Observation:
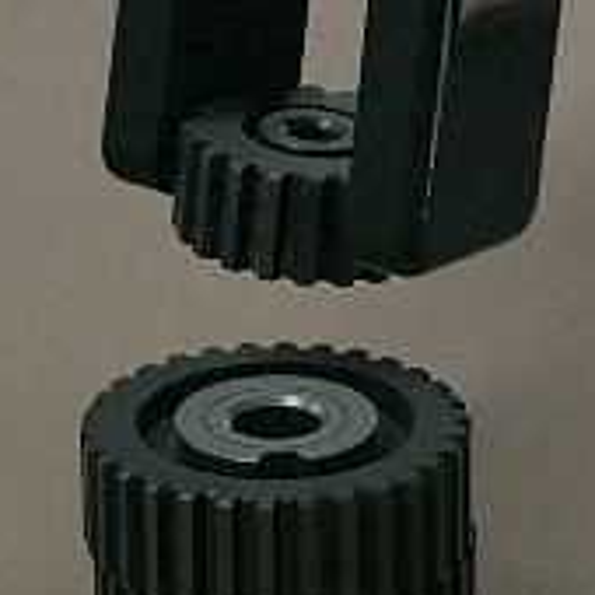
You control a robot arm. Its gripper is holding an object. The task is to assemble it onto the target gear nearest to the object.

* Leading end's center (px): (303,236)
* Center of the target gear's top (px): (276,417)
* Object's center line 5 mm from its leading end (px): (308,181)
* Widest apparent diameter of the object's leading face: 265 px
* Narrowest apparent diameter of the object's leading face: 100 px
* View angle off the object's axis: 68 deg
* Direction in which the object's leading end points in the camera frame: [-0.10, 0.88, 0.46]
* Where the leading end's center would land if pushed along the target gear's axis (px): (304,346)
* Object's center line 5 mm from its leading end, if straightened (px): (302,181)

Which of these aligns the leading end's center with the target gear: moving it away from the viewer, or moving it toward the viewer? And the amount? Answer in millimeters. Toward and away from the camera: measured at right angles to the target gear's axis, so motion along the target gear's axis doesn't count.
Toward, 14.3 mm

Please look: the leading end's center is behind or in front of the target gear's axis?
Behind
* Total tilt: 6 deg
